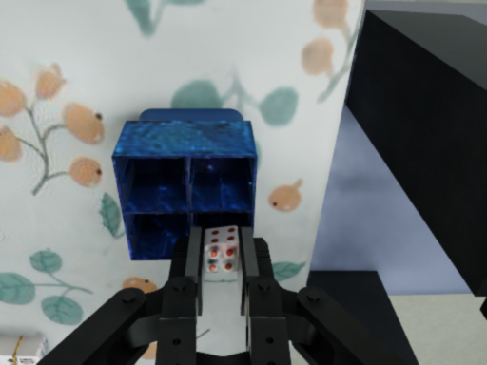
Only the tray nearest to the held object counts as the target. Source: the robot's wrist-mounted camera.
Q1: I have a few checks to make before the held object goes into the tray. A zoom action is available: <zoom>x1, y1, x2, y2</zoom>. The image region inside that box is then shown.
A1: <zoom>180, 190, 290, 300</zoom>
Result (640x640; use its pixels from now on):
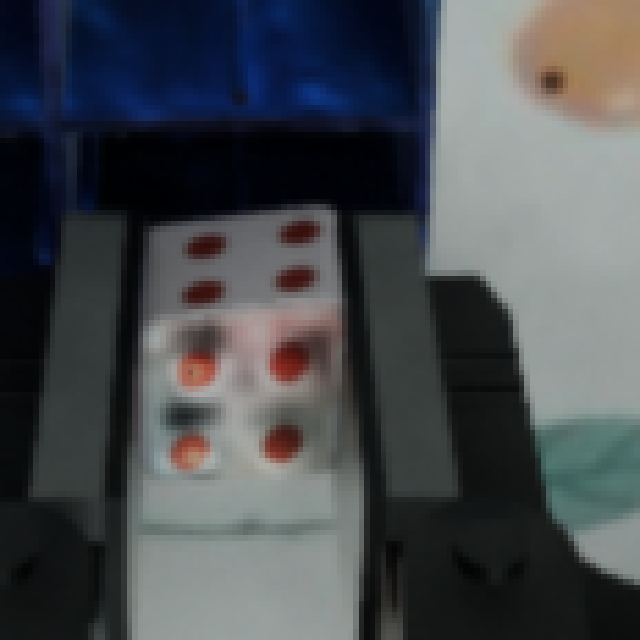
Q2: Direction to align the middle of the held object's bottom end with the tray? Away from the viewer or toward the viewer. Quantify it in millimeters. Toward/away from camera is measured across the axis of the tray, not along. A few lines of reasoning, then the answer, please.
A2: Leading end at (240, 286), tray at (241, 267)
Gap along the axis ≈ 2.6 mm
Pushed straight in, it lands at (240, 265)
Its miss has a component of 1.6 px toward the viewer
Scale that way ≈ 8.98 px/mm
Offset = 1.6 / 8.98 = 0.2 mm
=> 0.2 mm away
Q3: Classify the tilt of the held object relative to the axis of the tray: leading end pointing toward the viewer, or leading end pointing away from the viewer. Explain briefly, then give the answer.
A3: If it were straight, the held object would be seen about 41° from end-on
It's seen about 32° from end-on
Its rear end leans 41 - 32 = 9° toward the viewer, so its leading end points away from the viewer
=> Away
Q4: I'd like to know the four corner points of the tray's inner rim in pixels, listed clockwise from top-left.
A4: (63, 135), (417, 130), (404, 388), (75, 395)
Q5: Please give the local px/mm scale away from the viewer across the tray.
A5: 9.0
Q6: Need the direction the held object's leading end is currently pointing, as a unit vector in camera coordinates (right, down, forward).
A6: [-0.06, -0.42, 0.91]
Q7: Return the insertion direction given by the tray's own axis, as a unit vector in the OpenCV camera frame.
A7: [-0.06, -0.55, 0.83]
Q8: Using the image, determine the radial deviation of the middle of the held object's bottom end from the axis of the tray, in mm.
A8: 0.2
